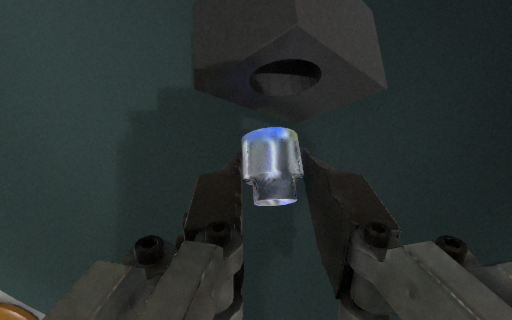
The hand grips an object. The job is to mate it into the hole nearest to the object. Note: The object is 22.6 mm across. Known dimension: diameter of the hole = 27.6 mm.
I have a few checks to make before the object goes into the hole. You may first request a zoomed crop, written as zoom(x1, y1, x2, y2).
zoom(180, 40, 420, 280)
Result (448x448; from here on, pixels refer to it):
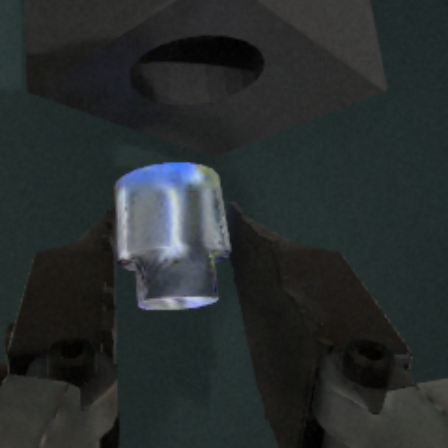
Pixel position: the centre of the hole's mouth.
[196, 73]
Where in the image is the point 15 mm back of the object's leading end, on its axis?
[173, 248]
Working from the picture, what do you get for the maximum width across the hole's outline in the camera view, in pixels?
136
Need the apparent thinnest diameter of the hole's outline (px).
67
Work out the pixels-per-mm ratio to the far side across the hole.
2.4
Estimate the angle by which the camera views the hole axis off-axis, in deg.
61
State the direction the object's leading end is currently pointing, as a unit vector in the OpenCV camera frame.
[-0.08, -0.95, 0.31]
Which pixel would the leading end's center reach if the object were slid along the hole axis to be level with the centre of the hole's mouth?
[159, 96]
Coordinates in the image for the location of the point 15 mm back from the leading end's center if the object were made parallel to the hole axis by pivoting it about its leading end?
[172, 249]
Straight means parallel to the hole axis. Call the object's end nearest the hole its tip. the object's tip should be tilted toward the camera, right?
yes
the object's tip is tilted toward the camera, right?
no
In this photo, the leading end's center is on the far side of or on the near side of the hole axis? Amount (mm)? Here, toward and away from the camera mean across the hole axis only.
7.9 mm to the far side
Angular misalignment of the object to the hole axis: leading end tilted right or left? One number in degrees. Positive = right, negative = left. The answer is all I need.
-1
